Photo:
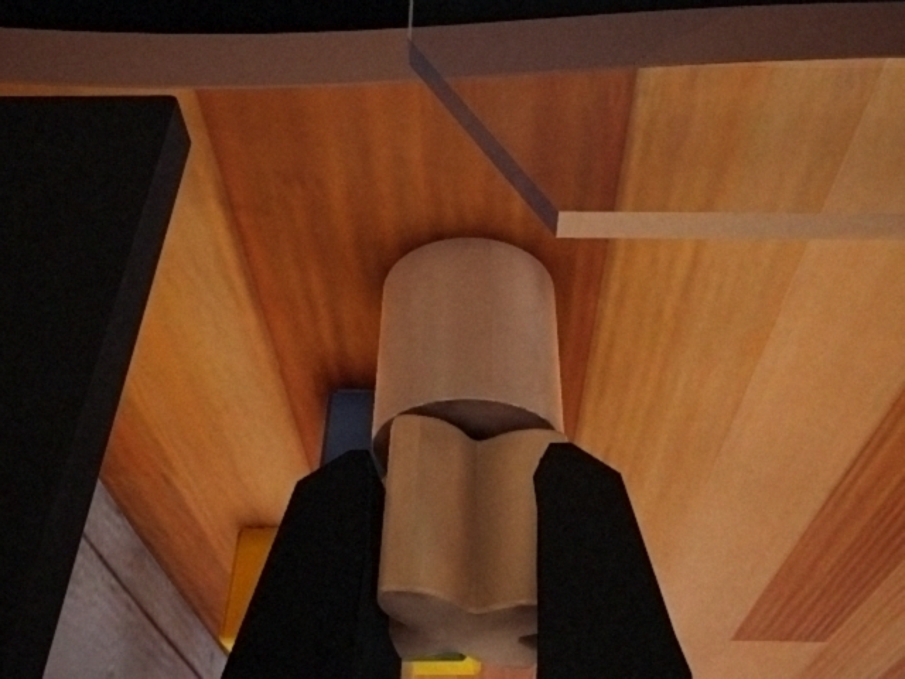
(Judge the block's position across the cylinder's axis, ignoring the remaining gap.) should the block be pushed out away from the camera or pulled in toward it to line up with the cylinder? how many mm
pushed out away from the camera, 0.8 mm
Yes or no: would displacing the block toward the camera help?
No
